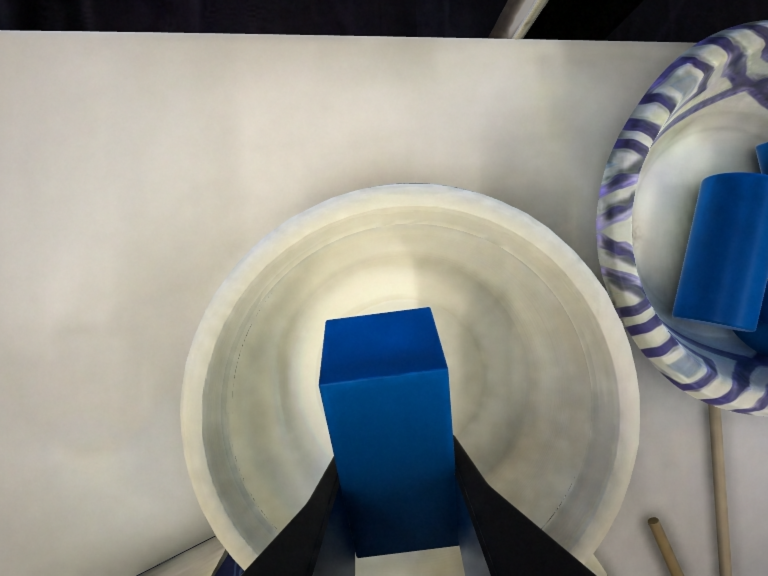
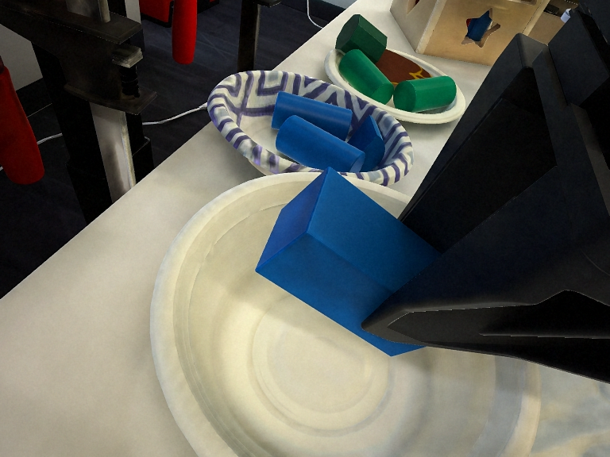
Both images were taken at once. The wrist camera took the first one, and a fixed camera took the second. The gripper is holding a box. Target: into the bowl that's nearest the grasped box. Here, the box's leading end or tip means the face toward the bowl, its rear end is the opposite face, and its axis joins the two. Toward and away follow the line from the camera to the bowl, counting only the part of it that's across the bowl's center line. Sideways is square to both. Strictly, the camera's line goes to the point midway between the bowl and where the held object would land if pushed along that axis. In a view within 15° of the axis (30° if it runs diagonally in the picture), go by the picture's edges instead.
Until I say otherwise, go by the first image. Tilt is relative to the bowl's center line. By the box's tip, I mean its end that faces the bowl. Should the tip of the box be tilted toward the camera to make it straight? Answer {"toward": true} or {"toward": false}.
{"toward": false}

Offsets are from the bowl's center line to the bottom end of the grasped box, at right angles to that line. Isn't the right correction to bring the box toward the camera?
No

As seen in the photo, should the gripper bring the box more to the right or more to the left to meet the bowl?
It should bring it more to the right.
